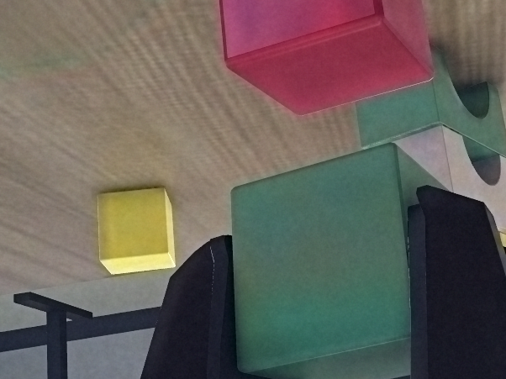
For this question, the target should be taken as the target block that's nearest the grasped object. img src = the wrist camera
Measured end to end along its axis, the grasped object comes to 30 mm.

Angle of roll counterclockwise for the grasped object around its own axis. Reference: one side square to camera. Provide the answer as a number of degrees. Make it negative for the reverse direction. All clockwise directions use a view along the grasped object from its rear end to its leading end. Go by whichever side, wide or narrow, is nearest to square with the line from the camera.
24
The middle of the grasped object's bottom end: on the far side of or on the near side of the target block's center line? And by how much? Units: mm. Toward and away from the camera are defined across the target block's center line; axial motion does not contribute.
0 mm
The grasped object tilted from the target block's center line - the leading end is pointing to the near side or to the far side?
far side
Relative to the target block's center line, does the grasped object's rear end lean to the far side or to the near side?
near side
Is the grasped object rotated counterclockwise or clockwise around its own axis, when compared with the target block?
counterclockwise
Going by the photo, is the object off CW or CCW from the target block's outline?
It's off 3° CCW.
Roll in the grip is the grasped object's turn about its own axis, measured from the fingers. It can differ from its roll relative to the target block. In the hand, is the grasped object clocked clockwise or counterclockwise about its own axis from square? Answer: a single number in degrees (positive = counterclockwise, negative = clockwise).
0
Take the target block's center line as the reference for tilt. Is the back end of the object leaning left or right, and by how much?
Left, 2°
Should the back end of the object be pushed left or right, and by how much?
Right, 2°
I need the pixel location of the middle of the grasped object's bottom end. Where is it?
(349, 190)
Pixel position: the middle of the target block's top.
(336, 75)
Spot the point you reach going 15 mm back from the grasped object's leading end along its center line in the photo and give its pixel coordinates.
(357, 275)
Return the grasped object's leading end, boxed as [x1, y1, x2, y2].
[227, 138, 458, 232]
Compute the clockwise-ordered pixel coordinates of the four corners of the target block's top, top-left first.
(221, 68), (383, 19), (437, 81), (298, 119)
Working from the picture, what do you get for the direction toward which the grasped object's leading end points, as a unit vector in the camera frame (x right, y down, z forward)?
[-0.12, -0.91, 0.41]
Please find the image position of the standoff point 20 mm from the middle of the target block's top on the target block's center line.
(350, 181)
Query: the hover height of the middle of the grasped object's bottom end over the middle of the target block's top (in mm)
22
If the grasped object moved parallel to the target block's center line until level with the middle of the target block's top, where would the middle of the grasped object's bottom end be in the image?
(334, 75)
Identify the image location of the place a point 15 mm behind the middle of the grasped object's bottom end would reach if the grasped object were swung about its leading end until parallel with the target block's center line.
(360, 277)
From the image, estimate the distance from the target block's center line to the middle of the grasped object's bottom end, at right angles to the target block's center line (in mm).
0
